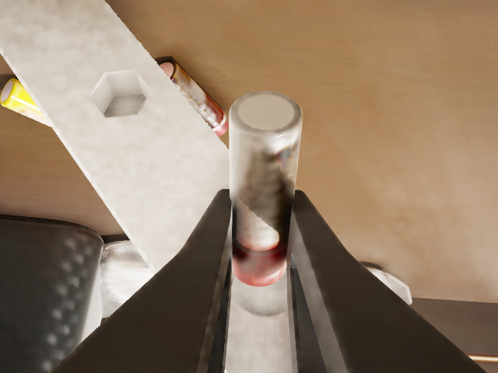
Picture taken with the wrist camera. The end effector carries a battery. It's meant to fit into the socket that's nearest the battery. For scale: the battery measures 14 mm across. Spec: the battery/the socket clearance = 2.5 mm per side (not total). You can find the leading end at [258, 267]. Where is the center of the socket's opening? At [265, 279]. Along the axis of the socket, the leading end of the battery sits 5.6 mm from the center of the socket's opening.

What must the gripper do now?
Swing the battery's rear end 19° toward the viewer, pivoting on its leading end. Shift the battery 2 mm to the right. Then slide it straight in.

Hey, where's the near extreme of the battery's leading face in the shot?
[257, 290]

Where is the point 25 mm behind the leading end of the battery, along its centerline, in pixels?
[261, 200]

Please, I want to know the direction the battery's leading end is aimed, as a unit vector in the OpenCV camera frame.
[-0.02, 0.69, 0.72]

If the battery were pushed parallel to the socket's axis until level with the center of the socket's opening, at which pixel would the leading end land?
[258, 273]

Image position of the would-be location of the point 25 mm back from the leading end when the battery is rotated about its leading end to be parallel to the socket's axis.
[258, 232]
